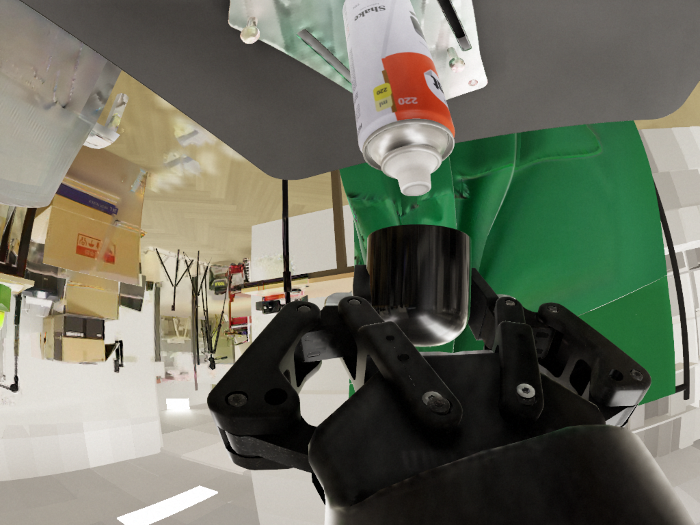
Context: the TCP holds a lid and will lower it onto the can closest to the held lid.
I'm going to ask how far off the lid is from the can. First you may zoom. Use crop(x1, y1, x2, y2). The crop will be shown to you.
crop(300, 140, 510, 350)
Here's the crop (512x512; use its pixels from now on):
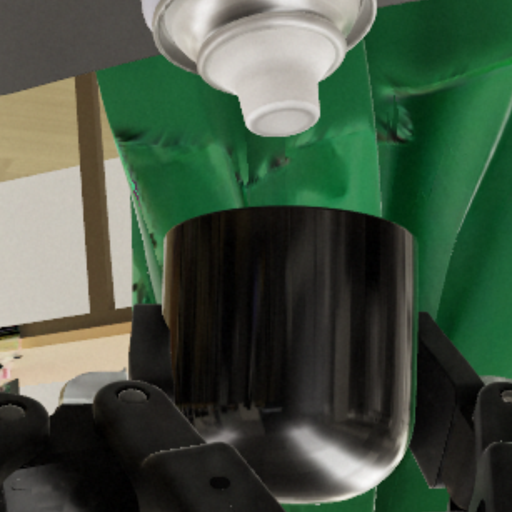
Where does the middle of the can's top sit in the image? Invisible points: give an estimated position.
x=283, y=122
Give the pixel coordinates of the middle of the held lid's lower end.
x=290, y=245
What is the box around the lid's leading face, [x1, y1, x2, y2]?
[164, 204, 417, 276]
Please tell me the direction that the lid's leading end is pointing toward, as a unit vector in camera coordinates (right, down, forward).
[0.07, -0.98, 0.20]
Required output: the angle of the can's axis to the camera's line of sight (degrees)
65
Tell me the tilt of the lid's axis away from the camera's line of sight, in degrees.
74
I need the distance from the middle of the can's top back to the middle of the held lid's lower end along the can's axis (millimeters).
23.2
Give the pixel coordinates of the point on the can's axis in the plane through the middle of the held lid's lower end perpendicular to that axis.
x=300, y=228
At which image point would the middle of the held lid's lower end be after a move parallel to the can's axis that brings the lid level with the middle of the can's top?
x=275, y=145
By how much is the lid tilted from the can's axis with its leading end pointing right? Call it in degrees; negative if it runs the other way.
8
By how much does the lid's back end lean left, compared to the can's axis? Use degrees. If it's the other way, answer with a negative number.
8
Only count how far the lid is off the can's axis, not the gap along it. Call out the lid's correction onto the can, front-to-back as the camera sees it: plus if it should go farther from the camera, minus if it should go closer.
-11.0 mm
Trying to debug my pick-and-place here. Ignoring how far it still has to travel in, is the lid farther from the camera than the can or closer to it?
Farther
